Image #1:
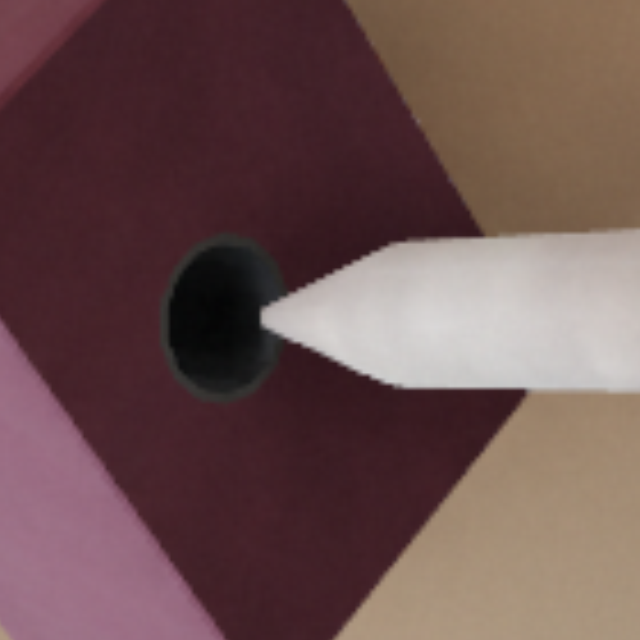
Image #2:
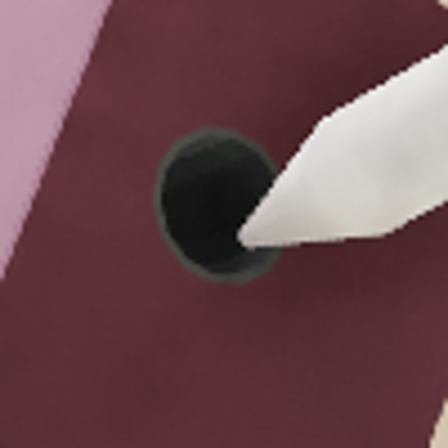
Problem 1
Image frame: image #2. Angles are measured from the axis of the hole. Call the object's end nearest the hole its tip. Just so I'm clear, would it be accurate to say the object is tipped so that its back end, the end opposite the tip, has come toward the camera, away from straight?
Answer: No

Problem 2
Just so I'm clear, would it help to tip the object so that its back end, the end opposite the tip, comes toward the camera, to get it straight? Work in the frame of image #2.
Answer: Yes

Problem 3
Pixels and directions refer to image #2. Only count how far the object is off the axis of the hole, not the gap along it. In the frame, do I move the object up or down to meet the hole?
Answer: up

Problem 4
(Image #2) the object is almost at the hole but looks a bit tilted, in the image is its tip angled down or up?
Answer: its tip is angled down.

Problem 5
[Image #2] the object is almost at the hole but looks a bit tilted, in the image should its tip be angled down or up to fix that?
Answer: its tip should be angled up.

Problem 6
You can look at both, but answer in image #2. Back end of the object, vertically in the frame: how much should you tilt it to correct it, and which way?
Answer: 6°, down
